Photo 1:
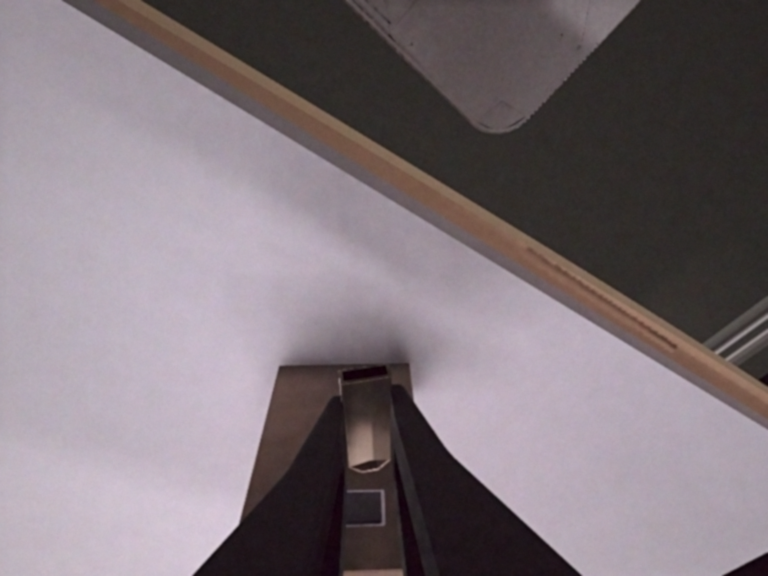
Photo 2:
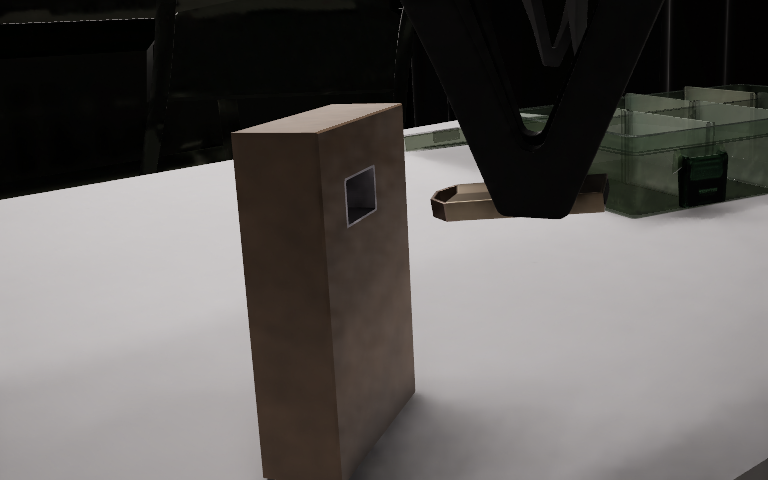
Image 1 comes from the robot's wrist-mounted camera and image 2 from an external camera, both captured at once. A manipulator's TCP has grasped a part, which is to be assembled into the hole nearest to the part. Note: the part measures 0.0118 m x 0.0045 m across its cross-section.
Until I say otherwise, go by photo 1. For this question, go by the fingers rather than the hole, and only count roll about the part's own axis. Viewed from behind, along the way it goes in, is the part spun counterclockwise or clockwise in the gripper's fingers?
counterclockwise
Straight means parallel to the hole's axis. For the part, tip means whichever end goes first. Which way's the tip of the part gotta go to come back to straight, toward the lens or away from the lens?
Toward
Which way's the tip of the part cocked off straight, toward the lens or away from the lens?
Away
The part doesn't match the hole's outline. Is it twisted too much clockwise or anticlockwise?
anticlockwise
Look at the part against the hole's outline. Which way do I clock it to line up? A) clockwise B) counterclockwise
A
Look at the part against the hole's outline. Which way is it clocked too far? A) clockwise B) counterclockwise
B
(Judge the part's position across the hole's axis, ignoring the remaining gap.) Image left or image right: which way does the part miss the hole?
Image right
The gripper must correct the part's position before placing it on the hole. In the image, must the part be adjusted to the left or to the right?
To the left
